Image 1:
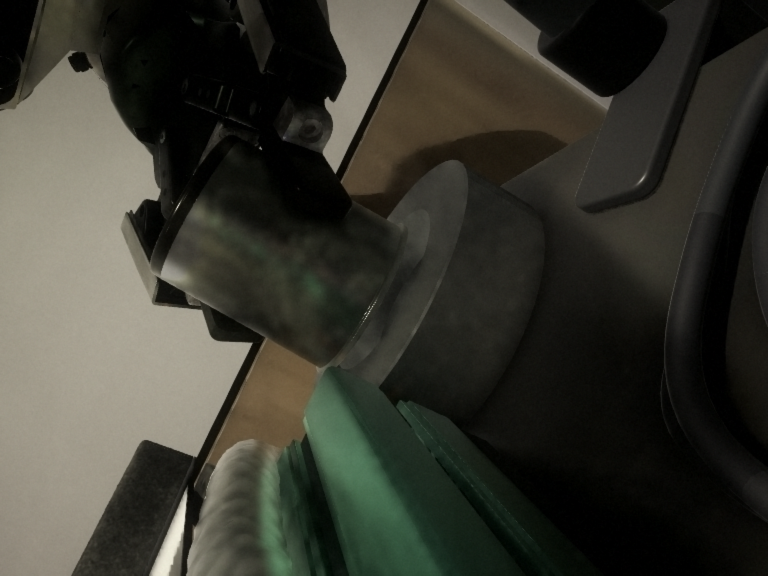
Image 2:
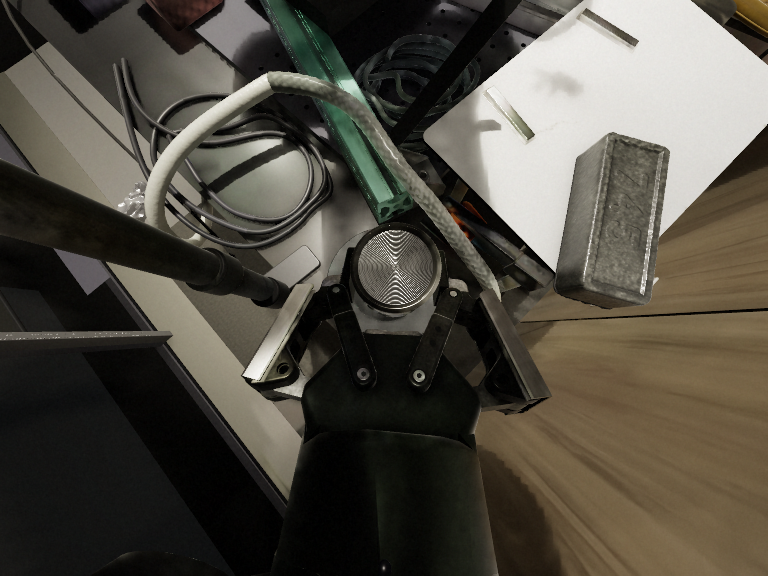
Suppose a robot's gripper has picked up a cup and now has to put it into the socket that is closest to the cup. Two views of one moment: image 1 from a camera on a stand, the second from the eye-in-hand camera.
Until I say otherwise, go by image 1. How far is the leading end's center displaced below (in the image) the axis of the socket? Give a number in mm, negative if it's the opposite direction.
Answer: 6.8

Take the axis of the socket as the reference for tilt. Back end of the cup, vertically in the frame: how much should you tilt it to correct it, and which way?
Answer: 3°, down

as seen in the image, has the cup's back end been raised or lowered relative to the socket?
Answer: it's been raised.

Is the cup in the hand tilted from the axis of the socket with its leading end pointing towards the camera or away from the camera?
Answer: towards

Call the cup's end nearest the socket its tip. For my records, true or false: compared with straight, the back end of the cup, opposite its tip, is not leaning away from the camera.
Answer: False

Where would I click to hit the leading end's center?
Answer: [363, 298]

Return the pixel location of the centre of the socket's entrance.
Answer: [380, 287]

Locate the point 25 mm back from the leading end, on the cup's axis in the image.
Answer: [305, 265]

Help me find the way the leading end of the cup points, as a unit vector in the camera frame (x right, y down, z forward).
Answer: [0.85, 0.49, 0.21]

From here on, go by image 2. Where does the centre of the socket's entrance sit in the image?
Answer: [385, 283]

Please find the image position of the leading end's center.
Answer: [393, 280]

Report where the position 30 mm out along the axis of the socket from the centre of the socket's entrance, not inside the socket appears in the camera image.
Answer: [385, 277]

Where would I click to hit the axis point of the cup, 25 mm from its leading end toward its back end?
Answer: [393, 277]

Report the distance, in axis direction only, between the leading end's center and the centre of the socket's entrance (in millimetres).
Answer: 3.6 mm

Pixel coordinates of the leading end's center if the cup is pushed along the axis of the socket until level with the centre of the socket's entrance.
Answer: [393, 281]

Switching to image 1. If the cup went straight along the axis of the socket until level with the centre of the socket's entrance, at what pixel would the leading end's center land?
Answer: [371, 303]
